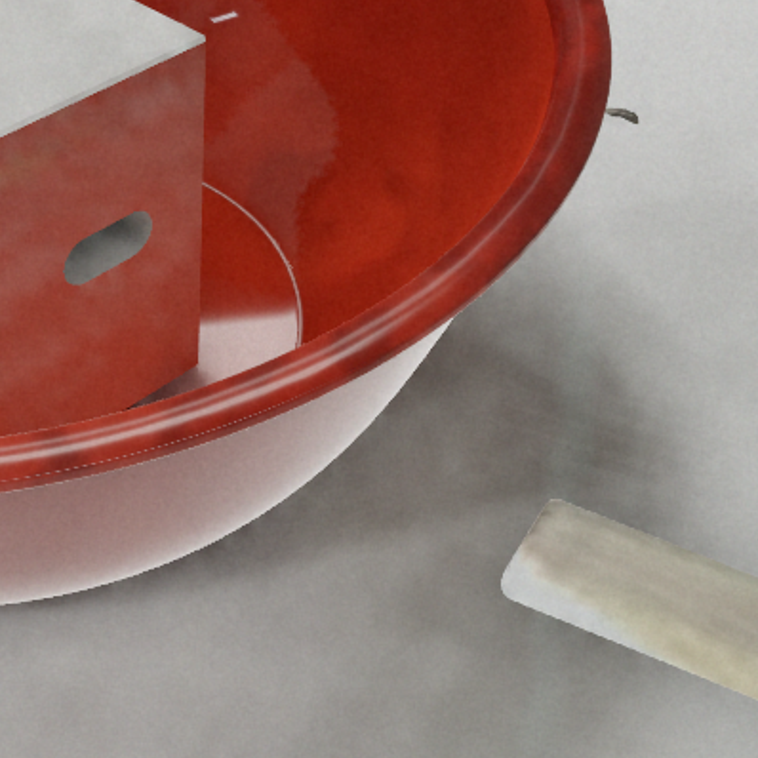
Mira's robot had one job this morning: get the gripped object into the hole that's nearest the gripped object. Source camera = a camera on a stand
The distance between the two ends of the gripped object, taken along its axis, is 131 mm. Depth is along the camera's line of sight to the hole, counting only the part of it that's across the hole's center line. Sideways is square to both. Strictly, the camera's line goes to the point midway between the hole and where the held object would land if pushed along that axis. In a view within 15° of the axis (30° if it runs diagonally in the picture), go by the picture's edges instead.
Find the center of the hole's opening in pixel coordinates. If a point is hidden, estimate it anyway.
x=108, y=247
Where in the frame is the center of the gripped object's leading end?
x=523, y=543
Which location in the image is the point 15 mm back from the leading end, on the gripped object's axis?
x=666, y=600
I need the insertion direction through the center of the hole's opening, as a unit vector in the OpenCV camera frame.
[-0.70, -0.42, 0.58]
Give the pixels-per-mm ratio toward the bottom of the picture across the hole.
8.0
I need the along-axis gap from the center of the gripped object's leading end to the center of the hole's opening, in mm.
65.7 mm
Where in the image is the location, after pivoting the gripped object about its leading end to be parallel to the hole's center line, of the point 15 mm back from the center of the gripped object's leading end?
x=649, y=623
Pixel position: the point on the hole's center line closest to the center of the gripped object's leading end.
x=540, y=518
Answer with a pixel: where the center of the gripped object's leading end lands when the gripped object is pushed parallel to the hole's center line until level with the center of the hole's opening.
x=94, y=267
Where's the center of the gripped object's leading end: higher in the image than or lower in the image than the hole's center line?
Lower
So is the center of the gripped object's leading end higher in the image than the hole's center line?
No
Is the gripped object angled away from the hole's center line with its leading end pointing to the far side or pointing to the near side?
Near side
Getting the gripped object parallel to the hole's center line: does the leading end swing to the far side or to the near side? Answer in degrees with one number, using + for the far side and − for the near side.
+9
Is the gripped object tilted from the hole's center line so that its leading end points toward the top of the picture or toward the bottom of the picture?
Down
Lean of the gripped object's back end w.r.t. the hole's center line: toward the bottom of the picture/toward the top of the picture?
Up
